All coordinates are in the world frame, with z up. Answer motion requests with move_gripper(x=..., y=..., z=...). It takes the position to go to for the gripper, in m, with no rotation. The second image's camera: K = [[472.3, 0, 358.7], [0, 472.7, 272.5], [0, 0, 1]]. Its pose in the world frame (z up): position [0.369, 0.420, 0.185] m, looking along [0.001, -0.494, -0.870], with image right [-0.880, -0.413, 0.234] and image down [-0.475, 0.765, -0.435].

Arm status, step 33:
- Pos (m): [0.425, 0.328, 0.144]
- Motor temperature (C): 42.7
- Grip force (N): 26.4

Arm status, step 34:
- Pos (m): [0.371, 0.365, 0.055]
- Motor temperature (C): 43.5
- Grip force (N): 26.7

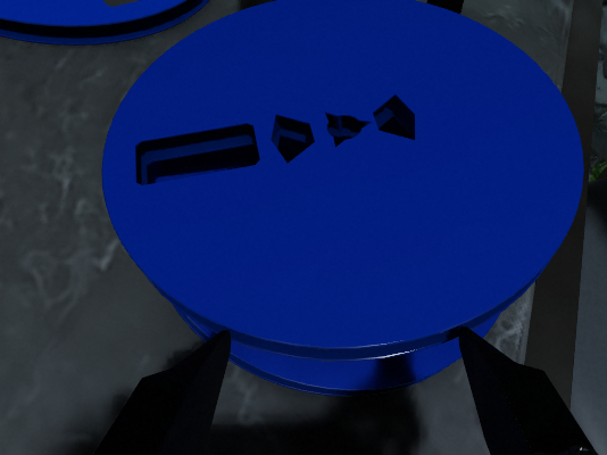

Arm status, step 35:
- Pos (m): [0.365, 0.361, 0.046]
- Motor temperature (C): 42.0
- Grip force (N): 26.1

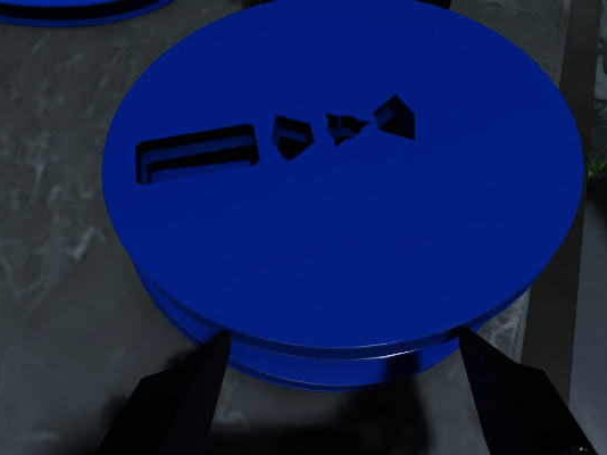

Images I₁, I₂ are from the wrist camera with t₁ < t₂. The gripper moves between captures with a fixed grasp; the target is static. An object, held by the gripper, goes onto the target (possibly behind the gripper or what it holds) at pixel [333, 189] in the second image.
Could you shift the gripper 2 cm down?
move_gripper(x=0.365, y=0.361, z=0.026)

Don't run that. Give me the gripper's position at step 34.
[0.371, 0.365, 0.055]

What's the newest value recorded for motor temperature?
42.0 C

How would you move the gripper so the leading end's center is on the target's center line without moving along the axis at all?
move_gripper(x=0.364, y=0.360, z=0.046)
